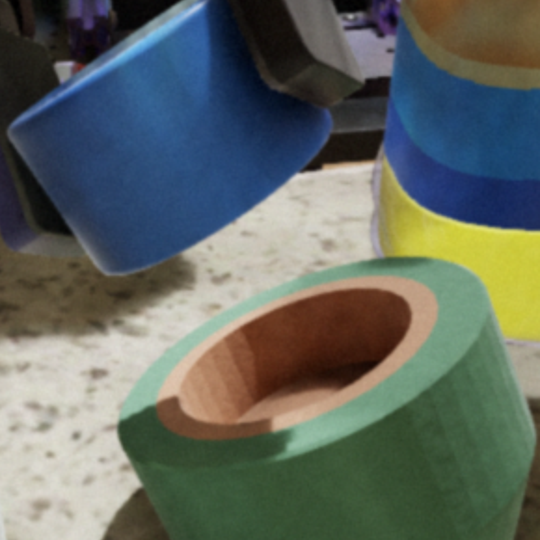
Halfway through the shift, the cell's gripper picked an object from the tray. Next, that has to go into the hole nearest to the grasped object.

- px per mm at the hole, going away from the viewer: 2.3
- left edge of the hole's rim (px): [177, 400]

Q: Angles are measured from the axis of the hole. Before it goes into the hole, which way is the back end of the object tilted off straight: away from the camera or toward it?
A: The back end is tilted 2° away from the camera.

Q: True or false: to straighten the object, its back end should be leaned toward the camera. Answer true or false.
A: true
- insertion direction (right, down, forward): [0.43, 0.83, 0.35]

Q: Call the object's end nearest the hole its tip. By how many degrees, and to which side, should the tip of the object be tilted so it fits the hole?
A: 8° to the left

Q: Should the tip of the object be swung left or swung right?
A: It should be swung left.
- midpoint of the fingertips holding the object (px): [185, 181]
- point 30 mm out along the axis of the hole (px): [223, 198]
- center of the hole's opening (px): [290, 351]
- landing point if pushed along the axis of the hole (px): [295, 379]

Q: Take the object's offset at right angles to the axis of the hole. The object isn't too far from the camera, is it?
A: No, it isn't.

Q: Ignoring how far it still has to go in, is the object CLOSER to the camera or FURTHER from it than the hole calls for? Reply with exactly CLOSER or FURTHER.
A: CLOSER
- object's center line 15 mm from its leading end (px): [163, 116]
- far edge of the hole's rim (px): [271, 310]
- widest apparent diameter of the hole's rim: 248 px
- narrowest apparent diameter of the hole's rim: 102 px
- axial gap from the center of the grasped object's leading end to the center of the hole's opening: 33.2 mm
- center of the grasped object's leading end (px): [215, 199]
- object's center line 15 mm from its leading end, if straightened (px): [175, 109]
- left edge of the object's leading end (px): [101, 272]
